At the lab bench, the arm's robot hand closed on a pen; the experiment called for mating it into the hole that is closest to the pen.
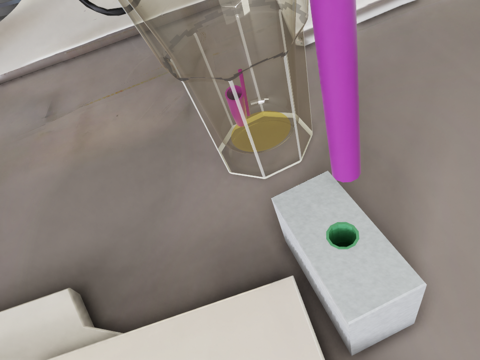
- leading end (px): (346, 171)
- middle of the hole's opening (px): (342, 235)
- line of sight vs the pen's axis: 41°
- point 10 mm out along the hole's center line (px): (340, 219)
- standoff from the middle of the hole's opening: 30.4 mm
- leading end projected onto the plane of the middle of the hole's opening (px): (349, 226)
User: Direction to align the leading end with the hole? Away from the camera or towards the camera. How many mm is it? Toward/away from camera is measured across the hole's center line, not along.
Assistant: towards, 3.8 mm
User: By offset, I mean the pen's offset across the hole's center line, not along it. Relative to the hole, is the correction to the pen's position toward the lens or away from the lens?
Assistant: Toward the lens
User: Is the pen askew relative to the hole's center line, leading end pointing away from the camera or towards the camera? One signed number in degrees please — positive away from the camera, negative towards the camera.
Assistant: +1
